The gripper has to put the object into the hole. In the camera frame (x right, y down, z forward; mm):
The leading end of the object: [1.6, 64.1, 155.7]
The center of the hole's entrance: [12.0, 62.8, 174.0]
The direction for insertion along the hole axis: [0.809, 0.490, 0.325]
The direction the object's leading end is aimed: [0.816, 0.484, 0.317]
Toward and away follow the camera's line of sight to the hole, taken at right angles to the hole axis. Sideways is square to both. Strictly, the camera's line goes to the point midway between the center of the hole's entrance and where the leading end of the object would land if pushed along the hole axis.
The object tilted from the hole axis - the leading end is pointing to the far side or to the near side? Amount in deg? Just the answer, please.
0.6° to the near side

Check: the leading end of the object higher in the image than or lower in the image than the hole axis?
Lower

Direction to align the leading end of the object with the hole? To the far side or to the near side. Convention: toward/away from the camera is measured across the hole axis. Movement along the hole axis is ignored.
Far side
